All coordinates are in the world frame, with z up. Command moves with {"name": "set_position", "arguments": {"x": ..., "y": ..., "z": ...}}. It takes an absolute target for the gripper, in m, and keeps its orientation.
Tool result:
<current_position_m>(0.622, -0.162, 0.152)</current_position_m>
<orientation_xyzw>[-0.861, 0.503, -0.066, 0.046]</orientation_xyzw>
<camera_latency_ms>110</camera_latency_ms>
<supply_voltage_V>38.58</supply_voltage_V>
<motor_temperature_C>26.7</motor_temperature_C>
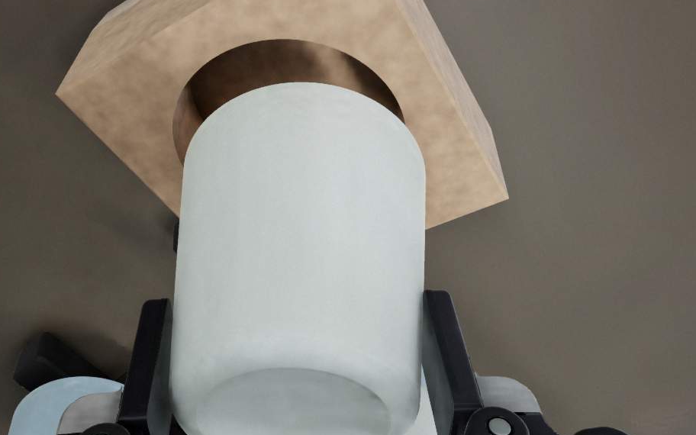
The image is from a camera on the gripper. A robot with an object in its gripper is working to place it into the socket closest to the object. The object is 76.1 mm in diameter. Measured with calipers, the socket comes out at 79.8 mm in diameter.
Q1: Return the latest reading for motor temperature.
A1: 26.7 C

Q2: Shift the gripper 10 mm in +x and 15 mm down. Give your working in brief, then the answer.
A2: Now at (0.622, -0.162, 0.152)
Move by (0.010, 0.000, -0.015)
x: 0.622 + 0.010 = 0.632
y: -0.162 + 0.000 = -0.162
z: 0.152 - 0.015 = 0.137
So: {"name": "set_position", "arguments": {"x": 0.632, "y": -0.162, "z": 0.137}}
